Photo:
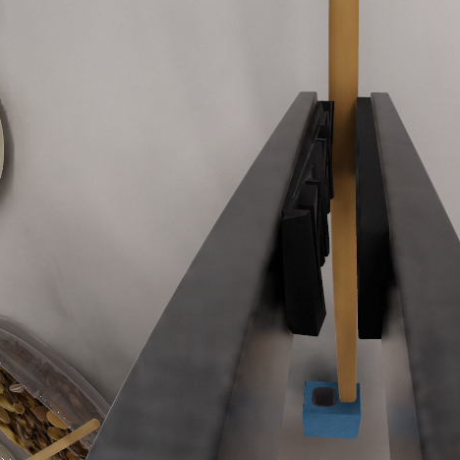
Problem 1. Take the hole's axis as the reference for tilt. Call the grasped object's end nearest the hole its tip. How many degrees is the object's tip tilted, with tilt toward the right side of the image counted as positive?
3°

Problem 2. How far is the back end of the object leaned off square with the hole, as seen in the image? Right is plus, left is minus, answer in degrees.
-3°

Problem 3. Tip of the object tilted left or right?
Right

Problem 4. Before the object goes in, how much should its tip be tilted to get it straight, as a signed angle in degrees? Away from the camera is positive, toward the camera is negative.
-5°

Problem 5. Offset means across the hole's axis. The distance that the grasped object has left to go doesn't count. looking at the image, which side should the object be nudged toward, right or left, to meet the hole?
left

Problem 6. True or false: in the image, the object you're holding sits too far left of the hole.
False

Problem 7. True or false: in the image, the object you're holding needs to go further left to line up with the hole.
True
